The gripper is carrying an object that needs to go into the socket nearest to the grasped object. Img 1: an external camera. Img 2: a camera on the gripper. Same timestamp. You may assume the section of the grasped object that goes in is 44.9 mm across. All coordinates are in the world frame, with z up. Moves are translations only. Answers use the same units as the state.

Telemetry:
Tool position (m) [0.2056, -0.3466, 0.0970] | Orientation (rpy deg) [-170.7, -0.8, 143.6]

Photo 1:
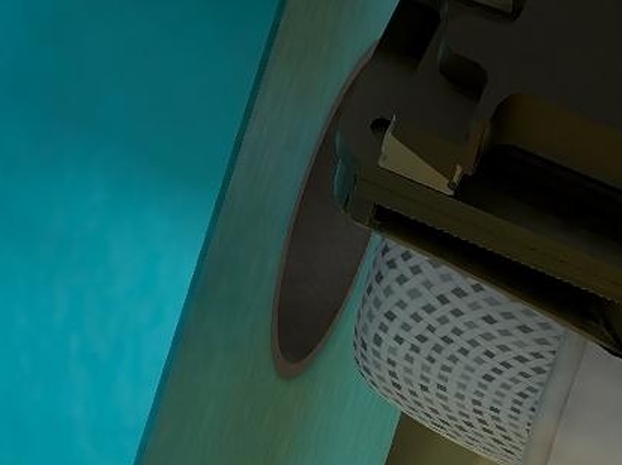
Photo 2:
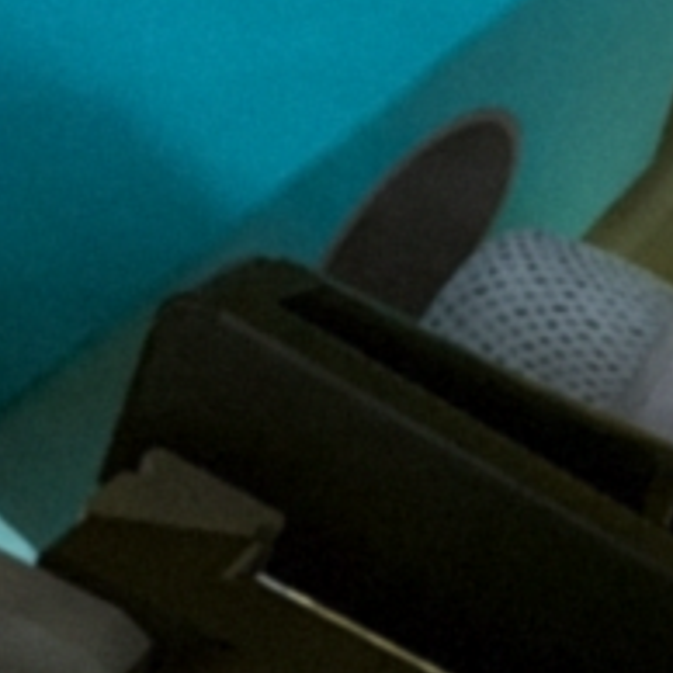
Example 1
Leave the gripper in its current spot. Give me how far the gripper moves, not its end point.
[0.0000, 0.0000, 0.0000]
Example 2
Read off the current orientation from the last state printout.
[-170.7, -0.8, 143.6]
